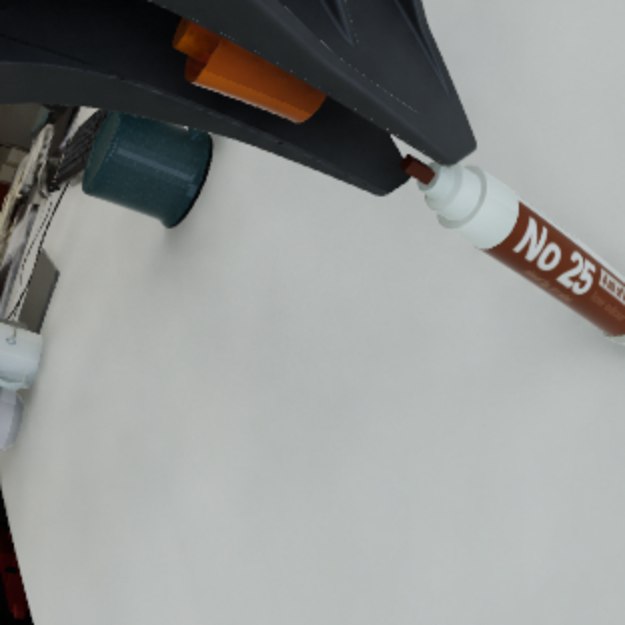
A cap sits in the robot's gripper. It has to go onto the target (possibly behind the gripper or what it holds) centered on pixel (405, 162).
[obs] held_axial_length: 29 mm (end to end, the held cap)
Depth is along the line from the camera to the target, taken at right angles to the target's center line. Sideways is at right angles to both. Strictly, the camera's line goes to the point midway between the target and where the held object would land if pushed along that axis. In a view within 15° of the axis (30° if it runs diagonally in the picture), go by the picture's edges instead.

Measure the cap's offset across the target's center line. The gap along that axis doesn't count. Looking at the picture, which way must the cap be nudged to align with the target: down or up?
Down
